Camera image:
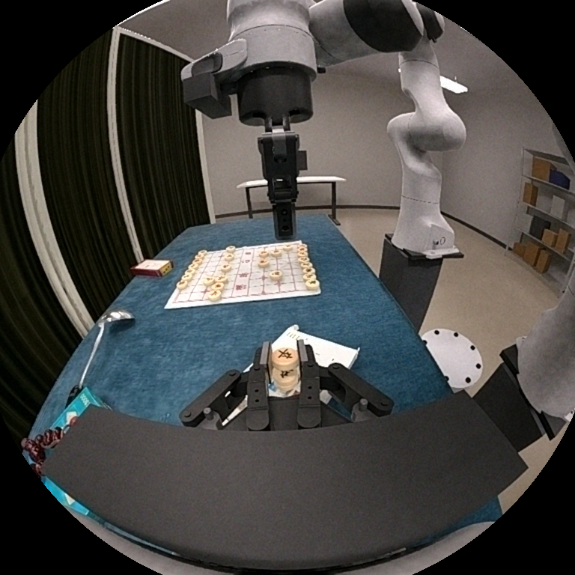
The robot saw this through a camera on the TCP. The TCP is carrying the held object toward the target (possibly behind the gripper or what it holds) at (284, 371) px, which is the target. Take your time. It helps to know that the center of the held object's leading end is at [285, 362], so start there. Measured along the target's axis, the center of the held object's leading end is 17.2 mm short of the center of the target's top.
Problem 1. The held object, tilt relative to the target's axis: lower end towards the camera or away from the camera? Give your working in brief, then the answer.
If it were straight, the held object would be seen about 38° from end-on
It's seen about 49° from end-on
Its tail end leans 49 - 38 = 11° away from the camera, so its lower end points towards the camera
Answer: Towards
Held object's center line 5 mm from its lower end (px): [285, 358]
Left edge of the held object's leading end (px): [272, 364]
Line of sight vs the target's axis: 36 degrees
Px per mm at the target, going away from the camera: 0.8
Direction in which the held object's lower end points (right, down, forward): [0.07, 0.93, 0.36]
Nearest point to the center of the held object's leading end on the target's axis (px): [283, 361]
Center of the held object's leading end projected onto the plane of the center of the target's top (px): [286, 373]
